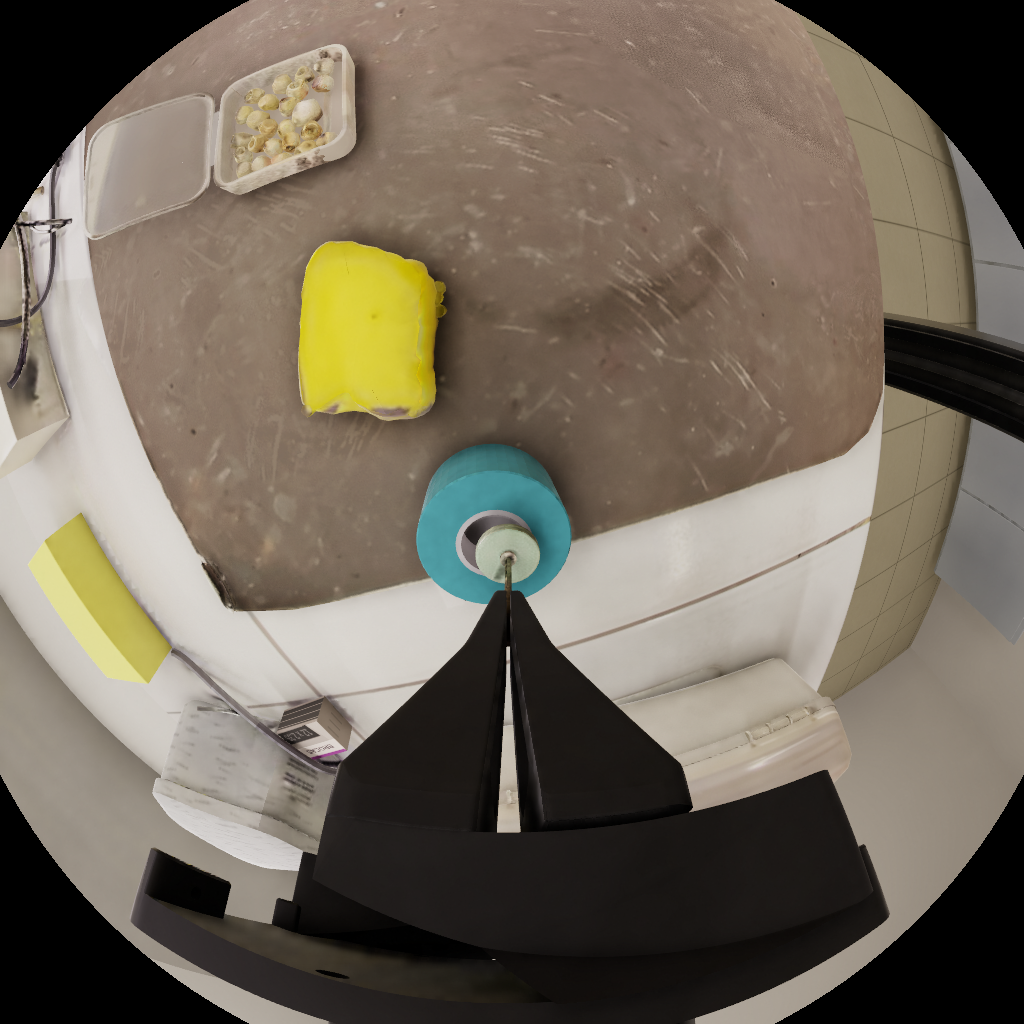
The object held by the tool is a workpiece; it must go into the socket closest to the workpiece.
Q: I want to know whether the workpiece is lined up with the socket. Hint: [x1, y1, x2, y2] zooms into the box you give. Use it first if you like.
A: [420, 460, 570, 610]
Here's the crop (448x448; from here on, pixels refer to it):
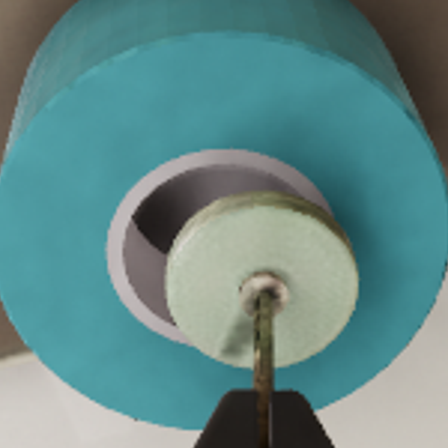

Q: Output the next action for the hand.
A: Move the workpiece 4.4 mm to the left. Then guide it straight in.
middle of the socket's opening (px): (223, 253)
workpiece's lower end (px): (260, 271)
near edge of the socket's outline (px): (211, 164)
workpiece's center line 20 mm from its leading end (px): (270, 367)
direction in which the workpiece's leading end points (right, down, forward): [-0.06, -0.42, 0.90]
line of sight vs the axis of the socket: 31°
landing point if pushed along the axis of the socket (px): (257, 248)
